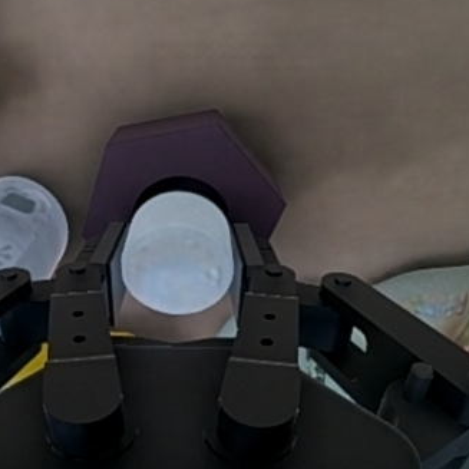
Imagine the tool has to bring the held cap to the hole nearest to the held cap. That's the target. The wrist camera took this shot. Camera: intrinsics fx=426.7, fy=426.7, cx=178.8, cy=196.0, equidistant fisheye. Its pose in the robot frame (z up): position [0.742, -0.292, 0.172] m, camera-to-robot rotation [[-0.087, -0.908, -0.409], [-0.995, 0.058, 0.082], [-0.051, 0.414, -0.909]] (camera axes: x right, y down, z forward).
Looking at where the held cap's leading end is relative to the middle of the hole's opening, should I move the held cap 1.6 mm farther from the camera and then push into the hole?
No. That move goes the wrong way. Shift the held cap 1.6 mm closer to the camera. Then push it straight in.

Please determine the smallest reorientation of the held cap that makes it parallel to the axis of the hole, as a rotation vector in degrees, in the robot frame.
[0, 1, 0]

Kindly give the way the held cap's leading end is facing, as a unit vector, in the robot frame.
[0.02, 0.00, -1.00]

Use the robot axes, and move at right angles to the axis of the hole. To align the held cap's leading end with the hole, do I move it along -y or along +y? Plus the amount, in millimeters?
-y, 0.1 mm

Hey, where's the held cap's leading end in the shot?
(179, 235)

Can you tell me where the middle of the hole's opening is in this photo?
(180, 222)

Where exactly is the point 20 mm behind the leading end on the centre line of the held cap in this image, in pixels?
(177, 265)

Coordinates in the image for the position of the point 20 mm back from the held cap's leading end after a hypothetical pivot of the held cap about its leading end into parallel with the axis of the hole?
(176, 264)

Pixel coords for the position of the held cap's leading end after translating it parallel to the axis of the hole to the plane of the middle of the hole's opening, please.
(180, 225)
